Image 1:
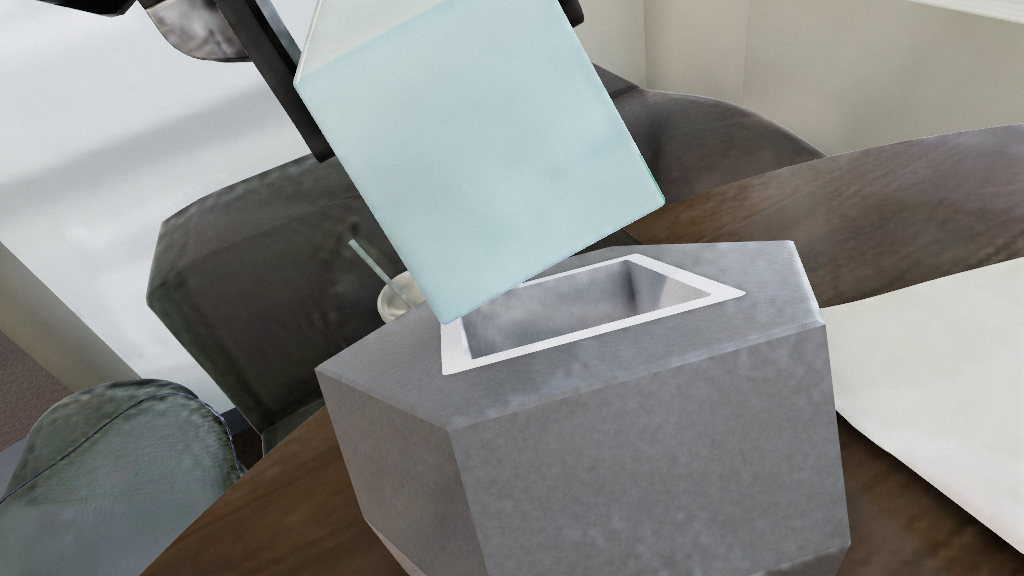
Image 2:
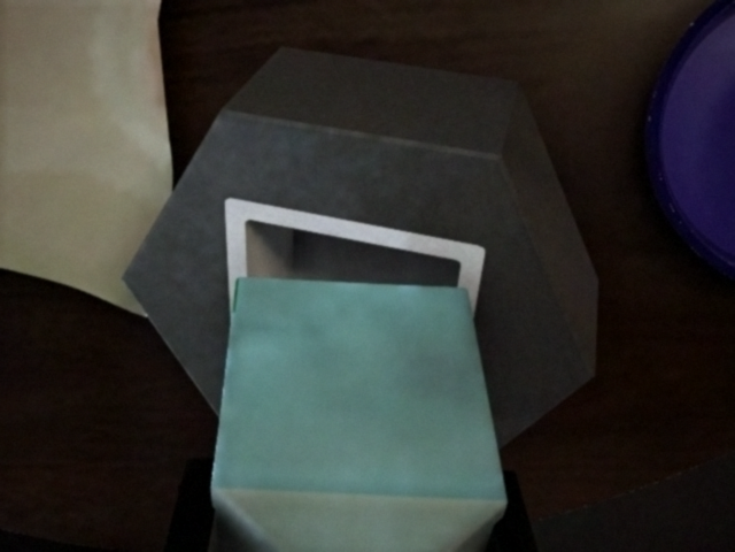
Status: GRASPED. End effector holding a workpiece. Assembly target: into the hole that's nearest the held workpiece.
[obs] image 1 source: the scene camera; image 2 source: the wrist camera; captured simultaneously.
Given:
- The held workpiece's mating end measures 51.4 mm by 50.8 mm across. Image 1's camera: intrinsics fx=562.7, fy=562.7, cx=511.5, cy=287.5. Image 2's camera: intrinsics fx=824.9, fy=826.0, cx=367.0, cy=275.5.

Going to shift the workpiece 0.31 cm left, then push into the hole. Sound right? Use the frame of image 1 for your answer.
No. That move goes the wrong way. Tilt the workpiece's rear end 17 degrees right and 5 degrees towards the camera, pivoting on its leading end. Move the workpiece 0.31 cm right. Then slide it straight in.
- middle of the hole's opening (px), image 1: (562, 300)
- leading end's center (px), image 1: (541, 262)
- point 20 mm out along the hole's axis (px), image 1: (545, 219)
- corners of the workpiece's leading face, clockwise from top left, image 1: (452, 303), (605, 214), (669, 202), (445, 332)
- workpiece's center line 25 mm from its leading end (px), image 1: (488, 169)
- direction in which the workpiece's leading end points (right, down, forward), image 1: [0.50, 0.86, 0.11]
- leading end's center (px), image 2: (347, 356)
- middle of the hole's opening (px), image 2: (345, 326)
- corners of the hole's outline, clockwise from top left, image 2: (244, 218), (461, 259), (436, 423), (250, 382)
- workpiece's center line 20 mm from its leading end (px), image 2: (347, 425)
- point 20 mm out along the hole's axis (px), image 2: (322, 380)
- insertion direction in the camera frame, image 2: [0.24, -0.56, 0.79]
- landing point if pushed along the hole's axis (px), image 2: (357, 329)
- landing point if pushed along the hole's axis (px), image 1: (550, 303)
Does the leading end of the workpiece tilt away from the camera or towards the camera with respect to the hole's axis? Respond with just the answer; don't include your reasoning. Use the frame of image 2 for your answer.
towards
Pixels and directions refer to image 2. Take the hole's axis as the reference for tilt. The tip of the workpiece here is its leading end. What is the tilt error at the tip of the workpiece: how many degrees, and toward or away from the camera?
3° toward the camera
